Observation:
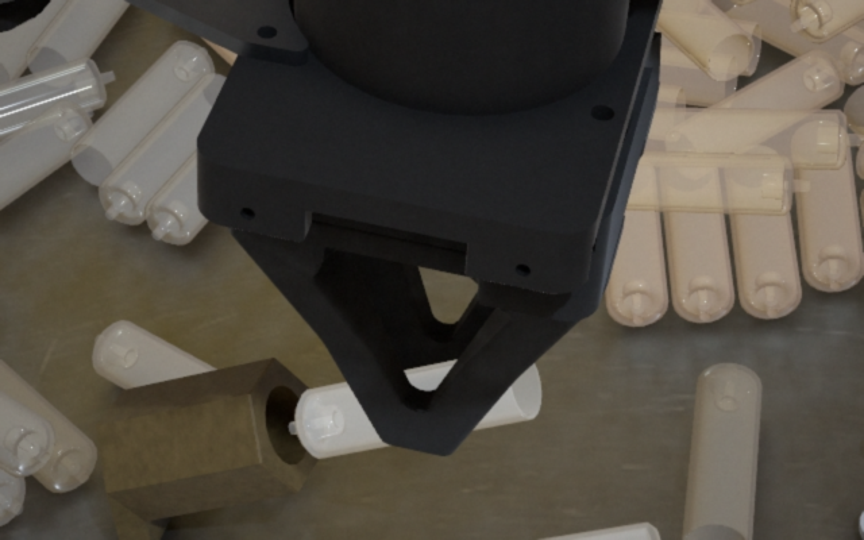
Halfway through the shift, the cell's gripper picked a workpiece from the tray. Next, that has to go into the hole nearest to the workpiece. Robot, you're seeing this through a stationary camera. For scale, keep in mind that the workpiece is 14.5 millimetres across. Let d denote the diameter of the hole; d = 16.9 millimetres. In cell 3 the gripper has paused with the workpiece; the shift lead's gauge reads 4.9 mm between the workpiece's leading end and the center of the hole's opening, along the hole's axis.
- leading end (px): (292, 428)
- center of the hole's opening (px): (287, 425)
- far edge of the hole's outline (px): (307, 421)
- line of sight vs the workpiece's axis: 59 degrees
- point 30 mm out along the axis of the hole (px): (412, 400)
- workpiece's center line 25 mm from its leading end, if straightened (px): (397, 407)
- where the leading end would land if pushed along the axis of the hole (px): (271, 432)
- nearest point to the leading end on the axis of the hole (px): (307, 420)
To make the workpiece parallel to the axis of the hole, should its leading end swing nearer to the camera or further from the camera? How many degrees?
0 degrees
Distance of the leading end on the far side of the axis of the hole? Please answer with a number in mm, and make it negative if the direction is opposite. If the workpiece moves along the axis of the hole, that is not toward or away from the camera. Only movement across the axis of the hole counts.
-6.7
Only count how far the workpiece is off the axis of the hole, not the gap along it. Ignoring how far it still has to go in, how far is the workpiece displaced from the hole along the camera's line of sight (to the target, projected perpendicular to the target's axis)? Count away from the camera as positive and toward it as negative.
-6.7 mm
